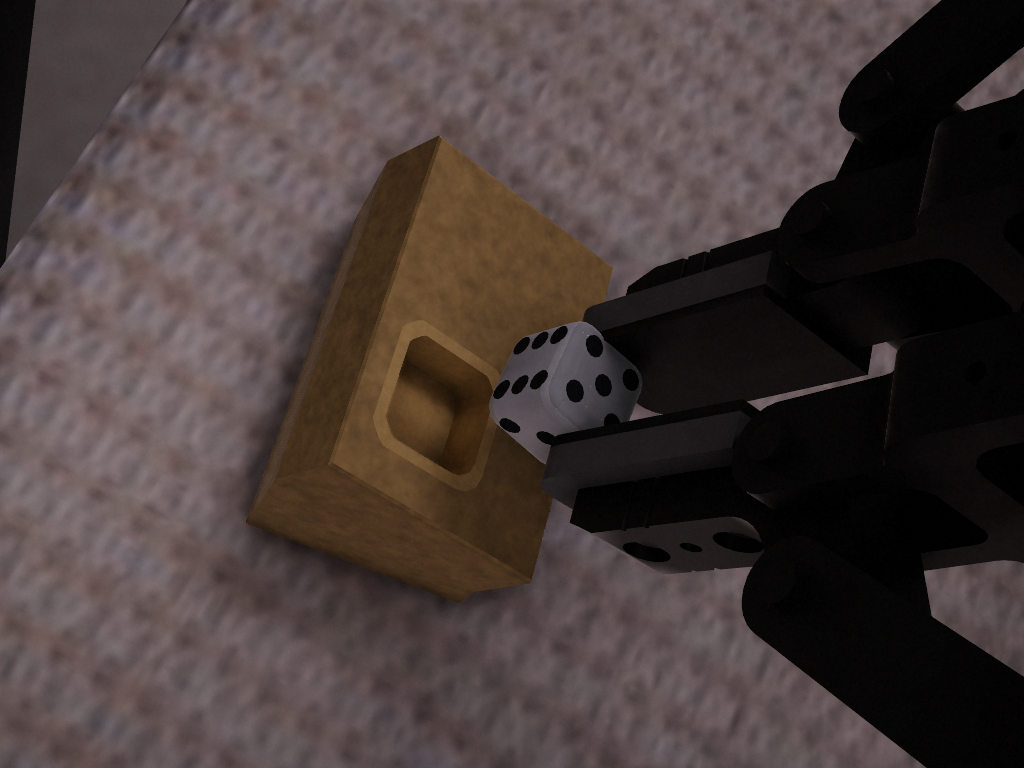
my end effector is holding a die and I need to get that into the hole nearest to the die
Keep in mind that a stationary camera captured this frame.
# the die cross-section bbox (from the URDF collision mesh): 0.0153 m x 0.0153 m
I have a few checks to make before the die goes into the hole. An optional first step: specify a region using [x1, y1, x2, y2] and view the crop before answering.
[360, 220, 720, 580]
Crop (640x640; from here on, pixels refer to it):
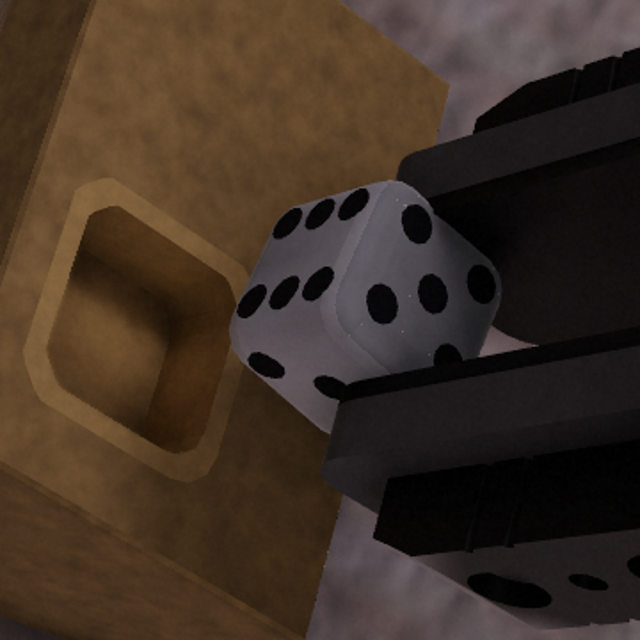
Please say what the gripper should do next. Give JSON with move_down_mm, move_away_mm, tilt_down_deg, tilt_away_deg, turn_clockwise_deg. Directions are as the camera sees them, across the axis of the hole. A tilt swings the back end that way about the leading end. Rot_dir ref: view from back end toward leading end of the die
{"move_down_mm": -3.2, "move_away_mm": -4.5, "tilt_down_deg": -1, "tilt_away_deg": 1, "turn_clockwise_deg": -8}
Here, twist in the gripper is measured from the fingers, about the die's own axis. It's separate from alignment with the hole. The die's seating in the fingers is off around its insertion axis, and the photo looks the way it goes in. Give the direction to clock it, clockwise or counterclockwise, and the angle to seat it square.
counterclockwise, 10°
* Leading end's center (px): (302, 326)
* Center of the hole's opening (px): (145, 330)
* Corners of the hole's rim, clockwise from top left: (96, 191), (246, 290), (194, 469), (37, 373)
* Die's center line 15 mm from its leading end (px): (430, 294)
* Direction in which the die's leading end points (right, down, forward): [-0.65, 0.17, 0.74]
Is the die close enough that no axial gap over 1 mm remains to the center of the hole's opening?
No
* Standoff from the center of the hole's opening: 13.7 mm
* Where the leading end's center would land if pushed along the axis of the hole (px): (194, 356)
